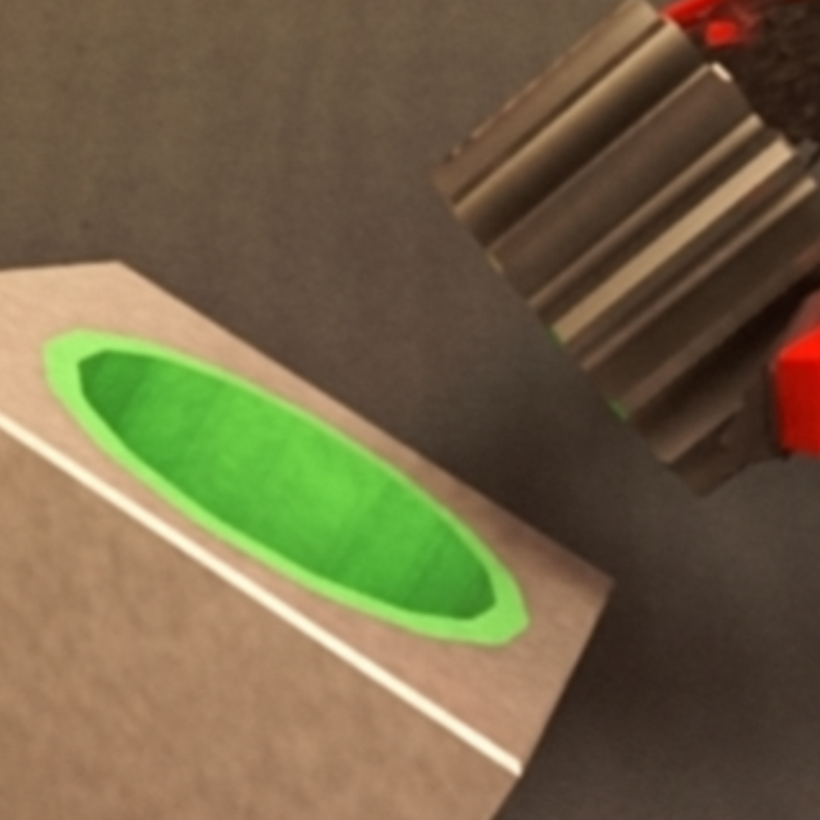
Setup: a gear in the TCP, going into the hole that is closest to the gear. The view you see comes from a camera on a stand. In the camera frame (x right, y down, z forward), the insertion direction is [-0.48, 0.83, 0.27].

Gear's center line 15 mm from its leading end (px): [686, 235]
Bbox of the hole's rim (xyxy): [77, 350, 494, 618]
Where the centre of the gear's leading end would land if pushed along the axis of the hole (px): [453, 513]
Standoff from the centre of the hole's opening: 21.6 mm
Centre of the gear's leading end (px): [565, 334]
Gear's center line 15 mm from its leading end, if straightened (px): [648, 203]
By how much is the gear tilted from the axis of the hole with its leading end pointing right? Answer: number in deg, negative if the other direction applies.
-19
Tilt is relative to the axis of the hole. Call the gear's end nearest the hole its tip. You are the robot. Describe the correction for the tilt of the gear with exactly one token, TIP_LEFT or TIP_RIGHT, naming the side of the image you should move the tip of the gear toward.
TIP_RIGHT
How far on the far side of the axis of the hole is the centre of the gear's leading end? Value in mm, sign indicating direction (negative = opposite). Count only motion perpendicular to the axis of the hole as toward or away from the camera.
20.7
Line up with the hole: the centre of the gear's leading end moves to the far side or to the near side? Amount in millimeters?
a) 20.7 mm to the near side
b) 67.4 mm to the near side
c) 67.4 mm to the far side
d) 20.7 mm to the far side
a
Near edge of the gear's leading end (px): [569, 357]
